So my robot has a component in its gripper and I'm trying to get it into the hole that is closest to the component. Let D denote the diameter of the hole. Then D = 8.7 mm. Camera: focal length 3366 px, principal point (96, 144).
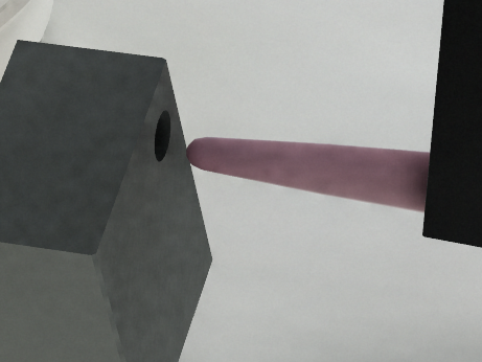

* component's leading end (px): (188, 151)

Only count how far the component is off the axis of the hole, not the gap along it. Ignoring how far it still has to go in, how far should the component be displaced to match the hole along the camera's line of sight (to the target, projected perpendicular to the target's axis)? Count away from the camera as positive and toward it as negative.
-6.8 mm
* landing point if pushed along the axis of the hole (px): (172, 149)
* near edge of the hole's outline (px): (155, 134)

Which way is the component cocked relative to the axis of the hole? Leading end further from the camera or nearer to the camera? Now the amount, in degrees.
1° further
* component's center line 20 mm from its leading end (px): (300, 165)
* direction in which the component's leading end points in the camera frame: [-0.94, -0.12, 0.33]
